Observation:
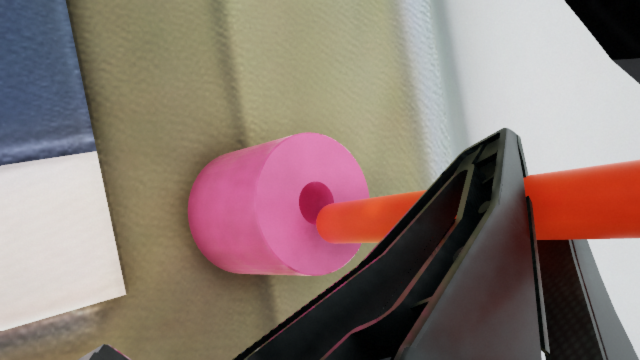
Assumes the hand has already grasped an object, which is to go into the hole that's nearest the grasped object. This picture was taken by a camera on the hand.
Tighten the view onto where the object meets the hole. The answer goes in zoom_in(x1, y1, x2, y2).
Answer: zoom_in(220, 120, 440, 340)
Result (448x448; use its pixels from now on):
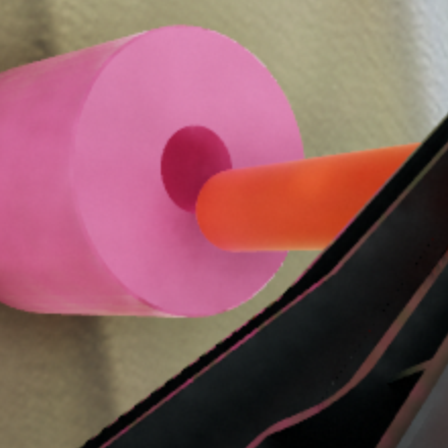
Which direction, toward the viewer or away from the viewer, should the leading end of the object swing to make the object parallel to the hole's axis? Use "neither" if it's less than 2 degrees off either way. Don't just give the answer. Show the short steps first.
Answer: If it were straight, the object would be seen about 38° from end-on
It's seen about 24° from end-on
Its back end leans 38 - 24 = 14° toward the viewer, so its leading end points away from the viewer
=> toward
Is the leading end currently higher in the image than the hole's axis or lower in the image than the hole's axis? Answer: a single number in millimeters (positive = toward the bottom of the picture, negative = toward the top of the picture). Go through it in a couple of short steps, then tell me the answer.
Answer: Leading end at (231, 210), hole at (197, 169)
Gap along the axis ≈ 6.9 mm
Pushed straight in, it lands at (204, 212)
Its miss has a component of 43.9 px toward the bottom of the picture
Scale that way ≈ 6.32 px/mm
Offset = 43.9 / 6.32 = 6.9 mm
=> +6.9
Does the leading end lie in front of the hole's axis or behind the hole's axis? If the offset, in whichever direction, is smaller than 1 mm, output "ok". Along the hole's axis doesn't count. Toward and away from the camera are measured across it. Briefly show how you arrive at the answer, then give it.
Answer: Leading end at (231, 210), hole at (197, 169)
Gap along the axis ≈ 6.9 mm
Pushed straight in, it lands at (204, 212)
Its miss has a component of 2.8 px away from the viewer
Scale that way ≈ 5.06 px/mm
Offset = 2.8 / 5.06 = 0.6 mm
=> ok
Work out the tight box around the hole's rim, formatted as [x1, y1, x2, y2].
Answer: [160, 125, 232, 213]
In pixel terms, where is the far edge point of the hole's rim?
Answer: (232, 166)
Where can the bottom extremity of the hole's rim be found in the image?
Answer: (201, 213)
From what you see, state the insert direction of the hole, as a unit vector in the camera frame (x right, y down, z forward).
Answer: [-0.60, 0.10, 0.80]
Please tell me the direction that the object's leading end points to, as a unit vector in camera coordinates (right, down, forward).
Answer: [-0.38, 0.09, 0.92]
